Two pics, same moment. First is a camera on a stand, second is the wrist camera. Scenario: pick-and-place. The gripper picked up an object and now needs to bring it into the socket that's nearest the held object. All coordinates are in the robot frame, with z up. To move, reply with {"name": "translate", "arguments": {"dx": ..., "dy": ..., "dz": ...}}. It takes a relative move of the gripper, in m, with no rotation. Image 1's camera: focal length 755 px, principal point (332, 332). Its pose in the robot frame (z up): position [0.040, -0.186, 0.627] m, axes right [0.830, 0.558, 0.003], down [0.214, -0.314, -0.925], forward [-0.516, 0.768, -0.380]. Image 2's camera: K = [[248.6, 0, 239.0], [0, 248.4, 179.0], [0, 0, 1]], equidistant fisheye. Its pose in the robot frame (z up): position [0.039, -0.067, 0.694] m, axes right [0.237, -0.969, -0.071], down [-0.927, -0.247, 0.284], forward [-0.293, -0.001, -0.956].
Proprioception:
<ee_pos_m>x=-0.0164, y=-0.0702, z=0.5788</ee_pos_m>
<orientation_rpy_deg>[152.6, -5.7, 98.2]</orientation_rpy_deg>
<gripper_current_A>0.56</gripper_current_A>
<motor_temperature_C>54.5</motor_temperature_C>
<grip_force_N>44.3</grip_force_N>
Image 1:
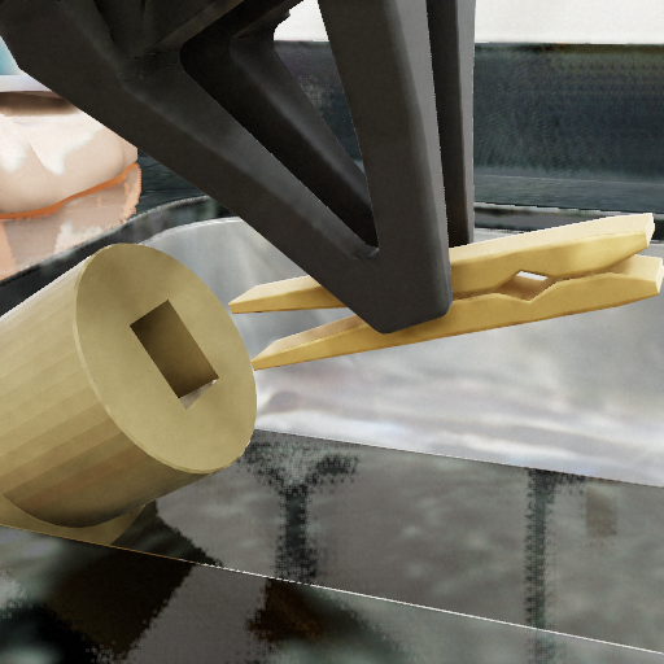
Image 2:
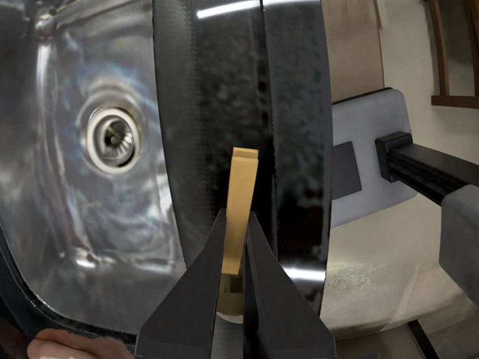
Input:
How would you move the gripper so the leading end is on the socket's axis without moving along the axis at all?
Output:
{"name": "translate", "arguments": {"dx": -0.0013, "dy": -0.0025, "dz": 0.0030}}
